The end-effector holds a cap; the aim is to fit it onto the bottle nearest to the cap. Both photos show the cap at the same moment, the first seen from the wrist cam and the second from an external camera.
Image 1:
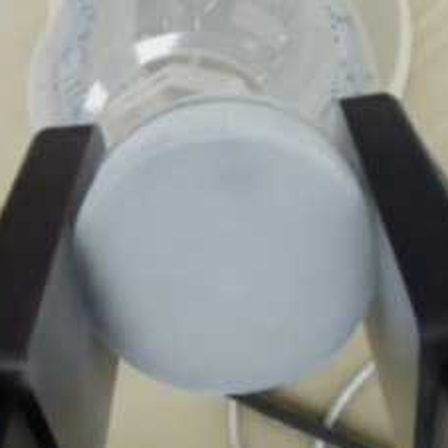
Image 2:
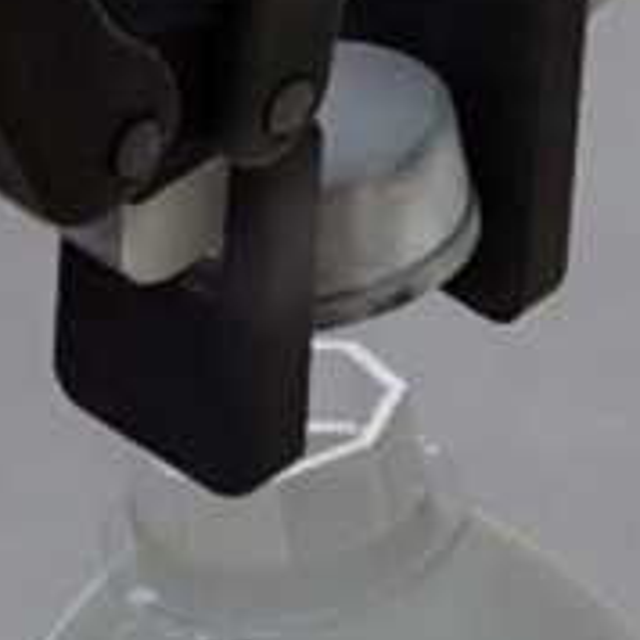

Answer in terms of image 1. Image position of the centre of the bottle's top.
(184, 166)

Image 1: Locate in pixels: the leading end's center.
(225, 225)

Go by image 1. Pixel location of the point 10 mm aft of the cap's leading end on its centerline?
(224, 264)

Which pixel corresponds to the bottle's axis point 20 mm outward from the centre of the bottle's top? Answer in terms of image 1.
(169, 227)

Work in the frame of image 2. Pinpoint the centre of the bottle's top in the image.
(264, 408)

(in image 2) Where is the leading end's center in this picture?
(305, 248)

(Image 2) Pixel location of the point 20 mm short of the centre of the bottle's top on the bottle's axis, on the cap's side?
(226, 197)

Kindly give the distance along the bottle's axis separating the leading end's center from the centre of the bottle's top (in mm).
13.6 mm

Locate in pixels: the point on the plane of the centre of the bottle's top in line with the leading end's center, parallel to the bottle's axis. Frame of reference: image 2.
(330, 391)

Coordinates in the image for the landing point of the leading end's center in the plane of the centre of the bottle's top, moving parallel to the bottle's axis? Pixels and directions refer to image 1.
(227, 184)

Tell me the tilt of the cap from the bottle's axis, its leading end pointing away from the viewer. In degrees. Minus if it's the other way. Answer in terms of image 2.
-1

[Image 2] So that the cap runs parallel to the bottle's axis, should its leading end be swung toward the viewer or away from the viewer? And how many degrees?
away, 1 degree

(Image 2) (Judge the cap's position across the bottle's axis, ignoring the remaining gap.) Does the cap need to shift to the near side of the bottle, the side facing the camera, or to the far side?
near

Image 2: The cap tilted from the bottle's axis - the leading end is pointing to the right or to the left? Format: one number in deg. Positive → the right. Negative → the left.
0

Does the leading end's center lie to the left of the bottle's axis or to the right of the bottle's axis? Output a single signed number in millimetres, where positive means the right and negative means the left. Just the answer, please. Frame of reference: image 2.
+5.5

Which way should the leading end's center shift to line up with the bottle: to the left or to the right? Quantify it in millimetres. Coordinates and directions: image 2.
left, 5.5 mm
